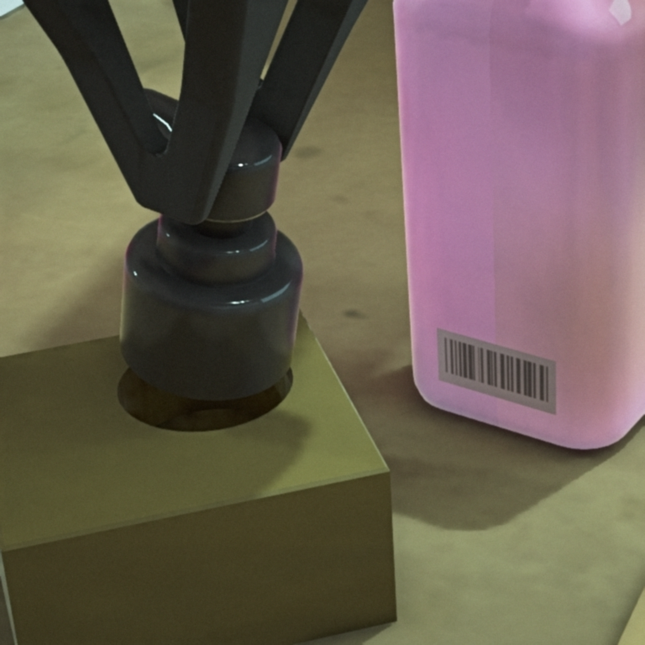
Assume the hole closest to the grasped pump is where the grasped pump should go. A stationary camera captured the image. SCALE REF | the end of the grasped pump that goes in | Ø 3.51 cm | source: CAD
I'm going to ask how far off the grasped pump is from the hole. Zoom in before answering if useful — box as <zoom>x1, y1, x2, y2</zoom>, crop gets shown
<zoom>0, 40, 370, 410</zoom>
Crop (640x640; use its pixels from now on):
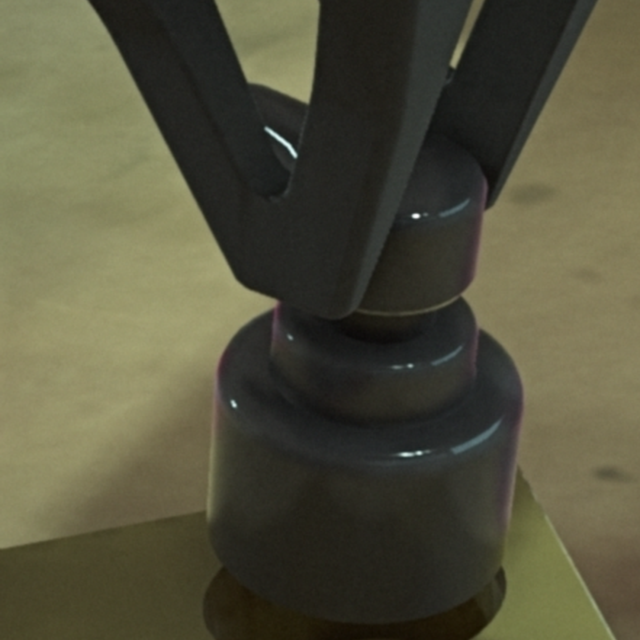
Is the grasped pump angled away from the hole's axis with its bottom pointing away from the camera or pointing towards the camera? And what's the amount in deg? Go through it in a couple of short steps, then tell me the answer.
If it were straight, the grasped pump would be seen about 59° from end-on
It's seen about 53° from end-on
Its top leans 59 - 53 = 6° towards the camera, so its bottom points away from the camera
Answer: 6° away
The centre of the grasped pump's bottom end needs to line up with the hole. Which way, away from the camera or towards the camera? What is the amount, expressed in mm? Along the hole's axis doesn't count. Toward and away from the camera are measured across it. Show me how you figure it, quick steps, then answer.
Bottom at (357, 528), hole at (354, 593)
Gap along the axis ≈ 7.8 mm
Pushed straight in, it lands at (363, 585)
Its miss has a component of 7.2 px away from the camera
Scale that way ≈ 4.45 px/mm
Offset = 7.2 / 4.45 = 1.6 mm
Answer: 1.6 mm towards
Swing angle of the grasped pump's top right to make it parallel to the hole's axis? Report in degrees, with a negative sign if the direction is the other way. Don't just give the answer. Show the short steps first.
Bottom at (357, 528)
30 mm back along its center line: (377, 315)
If it were straight, that would be at (334, 300)
The difference has a component of 41.1 px right
At about 8.92 px/mm, that's 41.1 / 8.92 = 4.6 mm
Its top leans asin(4.6 / 30) = 9° that way, so its bottom points left
Answer: -9
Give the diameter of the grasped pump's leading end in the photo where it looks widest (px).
301
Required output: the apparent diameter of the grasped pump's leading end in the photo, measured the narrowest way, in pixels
182
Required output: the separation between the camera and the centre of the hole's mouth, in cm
38.9 cm
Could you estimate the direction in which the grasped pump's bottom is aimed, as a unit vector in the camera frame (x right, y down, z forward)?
[-0.11, 0.80, 0.59]
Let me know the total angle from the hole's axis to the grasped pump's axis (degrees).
11
